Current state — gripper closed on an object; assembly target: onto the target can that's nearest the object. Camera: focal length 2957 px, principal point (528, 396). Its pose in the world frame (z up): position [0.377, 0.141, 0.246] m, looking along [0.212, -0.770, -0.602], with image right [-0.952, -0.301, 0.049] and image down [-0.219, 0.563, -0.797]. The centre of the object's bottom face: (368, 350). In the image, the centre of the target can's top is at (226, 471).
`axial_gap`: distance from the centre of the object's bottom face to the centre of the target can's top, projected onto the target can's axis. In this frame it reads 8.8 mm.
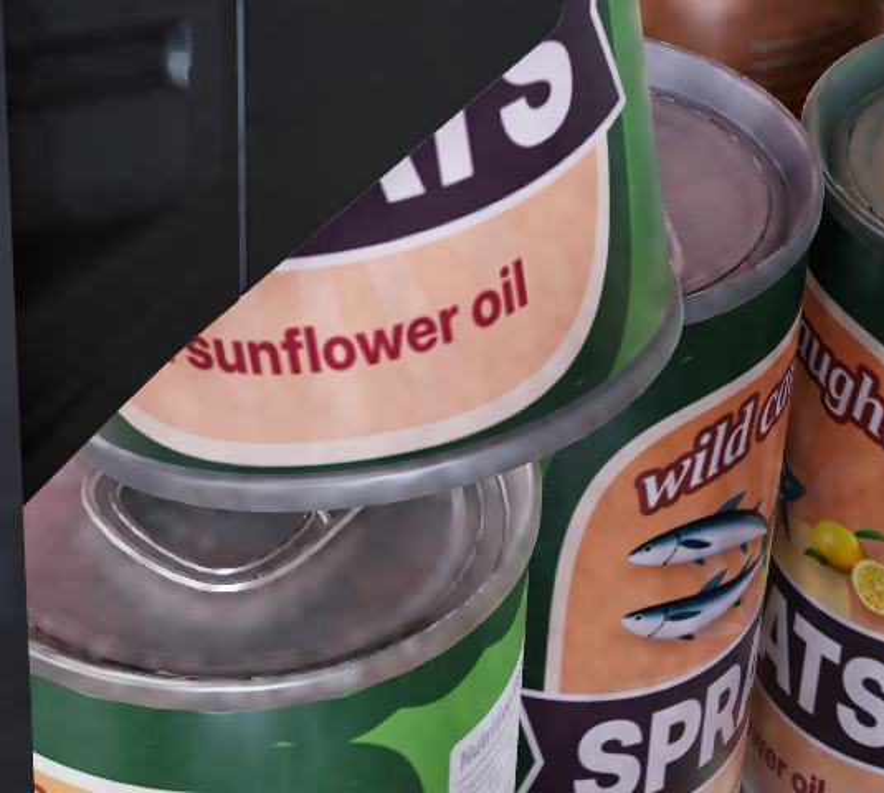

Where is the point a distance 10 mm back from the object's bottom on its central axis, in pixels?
(349, 243)
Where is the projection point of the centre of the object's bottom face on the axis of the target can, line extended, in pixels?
(224, 387)
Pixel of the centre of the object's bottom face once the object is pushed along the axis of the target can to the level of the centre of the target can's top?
(366, 433)
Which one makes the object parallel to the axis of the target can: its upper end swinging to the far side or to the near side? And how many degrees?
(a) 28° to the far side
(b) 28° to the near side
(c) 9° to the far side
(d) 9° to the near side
d
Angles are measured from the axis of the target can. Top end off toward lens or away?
away
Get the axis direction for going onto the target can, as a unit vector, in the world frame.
[0.00, 0.00, -1.00]
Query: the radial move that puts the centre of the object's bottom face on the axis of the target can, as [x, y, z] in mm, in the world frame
[9.2, 9.2, 0.0]
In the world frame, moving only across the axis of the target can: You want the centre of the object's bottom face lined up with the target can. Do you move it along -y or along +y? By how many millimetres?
9.2 mm +y
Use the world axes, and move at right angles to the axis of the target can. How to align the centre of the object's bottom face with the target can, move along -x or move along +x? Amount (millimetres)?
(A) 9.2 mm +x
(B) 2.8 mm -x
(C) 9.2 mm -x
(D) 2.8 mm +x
A
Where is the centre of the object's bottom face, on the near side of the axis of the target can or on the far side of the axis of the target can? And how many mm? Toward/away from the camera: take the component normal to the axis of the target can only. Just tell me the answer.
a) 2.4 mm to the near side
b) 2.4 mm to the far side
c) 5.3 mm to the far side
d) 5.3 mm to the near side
c
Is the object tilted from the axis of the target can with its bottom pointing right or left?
Right
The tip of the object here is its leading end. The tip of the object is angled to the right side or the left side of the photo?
It is angled to the right side.
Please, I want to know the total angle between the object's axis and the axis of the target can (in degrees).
13
